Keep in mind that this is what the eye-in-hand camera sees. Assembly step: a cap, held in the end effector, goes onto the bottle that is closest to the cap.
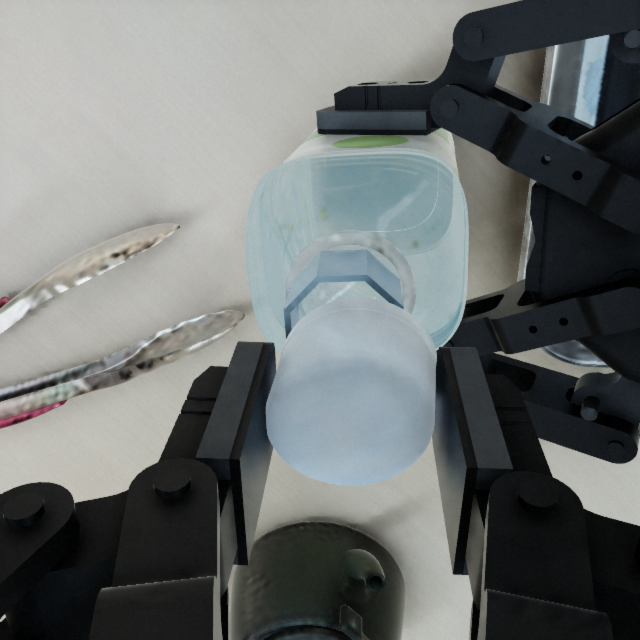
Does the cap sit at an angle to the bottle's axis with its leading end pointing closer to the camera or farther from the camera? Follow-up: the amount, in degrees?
Closer, 8°

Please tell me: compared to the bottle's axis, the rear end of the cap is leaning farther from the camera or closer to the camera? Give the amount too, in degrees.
Farther, 8°

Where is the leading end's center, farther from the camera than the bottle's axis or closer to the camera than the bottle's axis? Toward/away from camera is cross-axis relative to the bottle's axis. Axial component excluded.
Farther

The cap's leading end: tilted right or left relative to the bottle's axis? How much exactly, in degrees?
0°
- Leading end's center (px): [358, 363]
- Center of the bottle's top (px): [344, 331]
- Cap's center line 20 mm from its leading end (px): [357, 428]
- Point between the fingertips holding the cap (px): [354, 401]
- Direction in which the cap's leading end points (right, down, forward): [0.06, -0.54, 0.84]
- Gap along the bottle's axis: 7.8 mm
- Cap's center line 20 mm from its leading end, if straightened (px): [358, 415]
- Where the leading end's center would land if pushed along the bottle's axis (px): [358, 346]
